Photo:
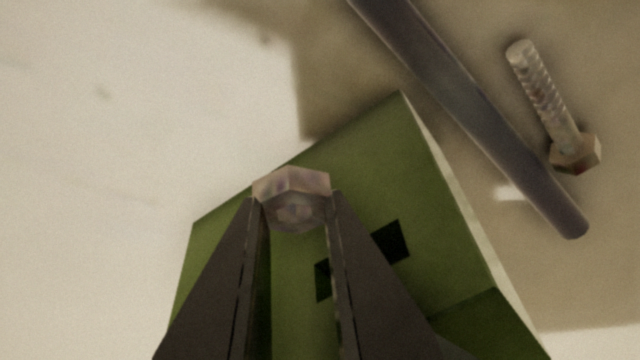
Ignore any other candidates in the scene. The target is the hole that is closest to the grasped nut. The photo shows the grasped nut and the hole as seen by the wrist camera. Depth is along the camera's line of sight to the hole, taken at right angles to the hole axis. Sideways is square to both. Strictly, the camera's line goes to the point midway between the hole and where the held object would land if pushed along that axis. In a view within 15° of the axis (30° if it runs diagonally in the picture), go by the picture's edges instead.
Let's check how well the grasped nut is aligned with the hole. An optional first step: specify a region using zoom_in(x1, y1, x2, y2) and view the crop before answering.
zoom_in(210, 120, 450, 360)
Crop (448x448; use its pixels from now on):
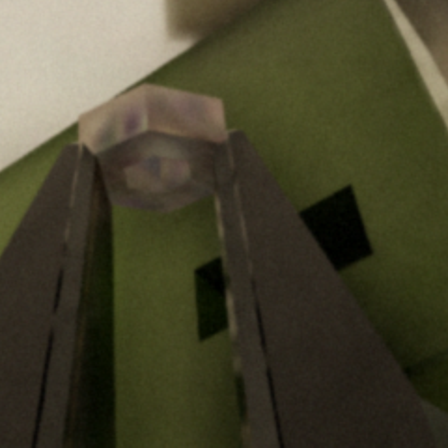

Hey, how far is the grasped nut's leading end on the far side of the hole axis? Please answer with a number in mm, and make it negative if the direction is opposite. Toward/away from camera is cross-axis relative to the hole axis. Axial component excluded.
2.8

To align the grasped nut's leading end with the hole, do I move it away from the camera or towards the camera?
towards

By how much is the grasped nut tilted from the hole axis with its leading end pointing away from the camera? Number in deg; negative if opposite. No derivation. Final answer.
14.5

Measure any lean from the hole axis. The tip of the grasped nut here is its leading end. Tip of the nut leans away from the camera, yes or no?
Yes

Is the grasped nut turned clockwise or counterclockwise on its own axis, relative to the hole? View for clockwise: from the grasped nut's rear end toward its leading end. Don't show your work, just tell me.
clockwise

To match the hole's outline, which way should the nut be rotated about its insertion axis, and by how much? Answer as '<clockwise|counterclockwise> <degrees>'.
counterclockwise 9.7
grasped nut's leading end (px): (196, 178)
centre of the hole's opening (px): (275, 262)
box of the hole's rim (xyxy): [193, 183, 372, 342]
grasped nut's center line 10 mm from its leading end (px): (118, 126)
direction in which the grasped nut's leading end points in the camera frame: [0.56, 0.43, 0.71]
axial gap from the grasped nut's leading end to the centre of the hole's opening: 9.7 mm
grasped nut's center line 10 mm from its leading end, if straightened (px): (117, 99)
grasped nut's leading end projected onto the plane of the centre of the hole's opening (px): (262, 244)
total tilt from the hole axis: 16.4°
